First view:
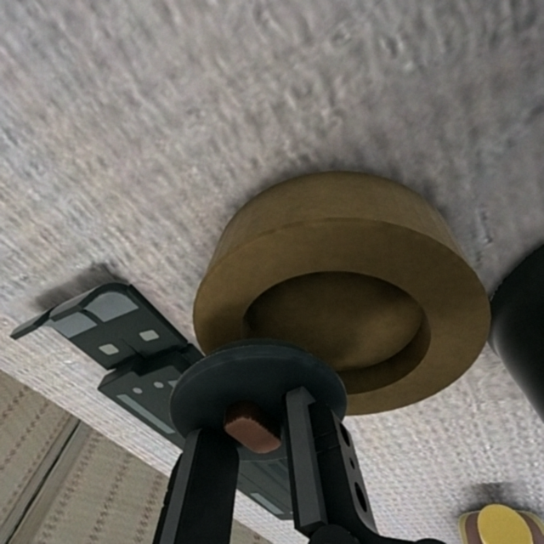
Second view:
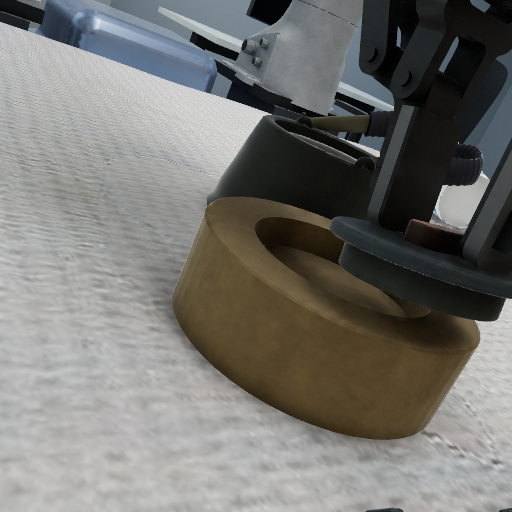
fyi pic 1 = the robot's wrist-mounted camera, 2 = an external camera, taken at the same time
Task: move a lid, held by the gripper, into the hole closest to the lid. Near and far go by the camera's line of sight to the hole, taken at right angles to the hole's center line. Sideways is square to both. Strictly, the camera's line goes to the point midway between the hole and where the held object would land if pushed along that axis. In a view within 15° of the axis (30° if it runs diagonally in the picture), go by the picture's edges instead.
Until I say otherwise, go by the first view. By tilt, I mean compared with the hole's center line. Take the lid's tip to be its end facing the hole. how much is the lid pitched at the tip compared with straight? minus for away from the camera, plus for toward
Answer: -5.2°

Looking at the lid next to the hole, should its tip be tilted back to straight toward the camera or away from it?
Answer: Its tip should be tilted back toward the camera.

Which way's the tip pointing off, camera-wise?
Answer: Away from the camera.

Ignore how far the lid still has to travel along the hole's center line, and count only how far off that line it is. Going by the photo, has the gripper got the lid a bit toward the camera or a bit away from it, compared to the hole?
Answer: A bit away from the camera, 17 mm.

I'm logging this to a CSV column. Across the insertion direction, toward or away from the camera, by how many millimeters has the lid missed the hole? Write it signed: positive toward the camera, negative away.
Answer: -17

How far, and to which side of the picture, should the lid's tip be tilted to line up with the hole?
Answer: 9.1° to the right

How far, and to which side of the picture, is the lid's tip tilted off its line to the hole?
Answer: 9.1° to the left

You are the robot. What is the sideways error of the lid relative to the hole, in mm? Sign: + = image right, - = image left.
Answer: -25 mm

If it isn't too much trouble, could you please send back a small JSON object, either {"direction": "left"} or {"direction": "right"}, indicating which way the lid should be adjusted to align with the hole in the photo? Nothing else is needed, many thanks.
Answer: {"direction": "right"}
